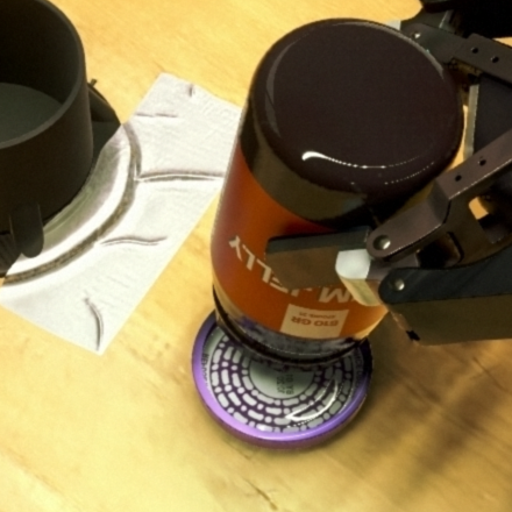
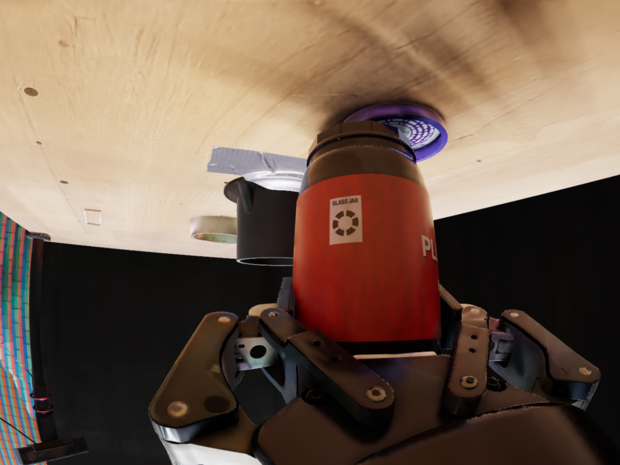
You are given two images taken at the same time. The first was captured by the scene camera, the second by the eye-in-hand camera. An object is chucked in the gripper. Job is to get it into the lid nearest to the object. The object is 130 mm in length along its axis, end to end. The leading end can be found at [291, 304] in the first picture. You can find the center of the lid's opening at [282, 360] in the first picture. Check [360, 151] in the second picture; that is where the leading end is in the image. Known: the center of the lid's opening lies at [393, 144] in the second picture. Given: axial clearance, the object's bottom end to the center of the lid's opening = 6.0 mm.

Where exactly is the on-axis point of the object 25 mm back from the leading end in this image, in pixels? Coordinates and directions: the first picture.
[304, 268]
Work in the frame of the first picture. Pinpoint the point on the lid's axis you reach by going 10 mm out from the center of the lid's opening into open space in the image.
[283, 346]
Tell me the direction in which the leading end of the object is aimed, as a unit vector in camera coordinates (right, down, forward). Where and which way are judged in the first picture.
[-0.22, 0.57, 0.80]
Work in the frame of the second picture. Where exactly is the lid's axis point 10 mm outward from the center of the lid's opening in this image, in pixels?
[394, 159]
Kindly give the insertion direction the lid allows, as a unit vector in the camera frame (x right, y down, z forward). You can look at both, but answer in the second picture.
[-0.01, -0.98, 0.19]
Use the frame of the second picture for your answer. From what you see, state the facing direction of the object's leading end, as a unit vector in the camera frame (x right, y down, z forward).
[0.03, -0.95, 0.33]
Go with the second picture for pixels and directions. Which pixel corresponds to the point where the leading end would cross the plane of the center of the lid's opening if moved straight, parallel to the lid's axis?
[359, 142]
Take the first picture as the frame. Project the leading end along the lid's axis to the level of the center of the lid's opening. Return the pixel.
[291, 312]
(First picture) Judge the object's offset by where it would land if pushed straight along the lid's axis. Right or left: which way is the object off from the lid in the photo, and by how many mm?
Right, 2.2 mm
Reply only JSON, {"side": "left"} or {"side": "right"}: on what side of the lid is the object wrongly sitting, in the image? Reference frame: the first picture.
{"side": "right"}
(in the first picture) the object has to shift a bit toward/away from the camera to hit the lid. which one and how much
toward, 20.6 mm
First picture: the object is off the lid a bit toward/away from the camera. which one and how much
away, 20.6 mm
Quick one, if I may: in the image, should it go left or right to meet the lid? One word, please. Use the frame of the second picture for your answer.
right
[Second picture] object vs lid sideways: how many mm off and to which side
19.7 mm, left
